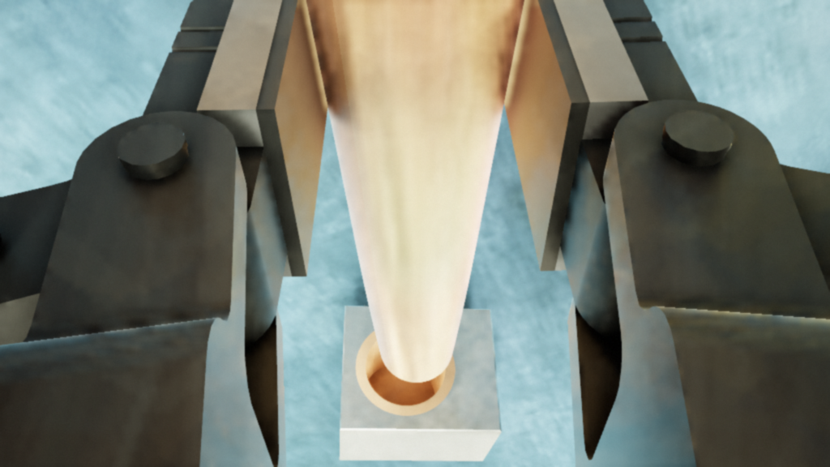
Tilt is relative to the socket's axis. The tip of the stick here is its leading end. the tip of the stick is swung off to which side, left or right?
right
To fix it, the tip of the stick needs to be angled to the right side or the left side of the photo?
It needs to be angled to the left side.
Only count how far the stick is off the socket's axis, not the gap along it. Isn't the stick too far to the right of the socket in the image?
Yes
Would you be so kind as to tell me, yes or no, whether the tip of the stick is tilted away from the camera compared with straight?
Yes
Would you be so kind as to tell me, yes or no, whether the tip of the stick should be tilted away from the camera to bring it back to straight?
No
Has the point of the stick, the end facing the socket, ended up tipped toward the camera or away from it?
Away from it
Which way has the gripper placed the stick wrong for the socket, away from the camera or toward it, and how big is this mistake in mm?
Away from the camera, 1.0 mm.
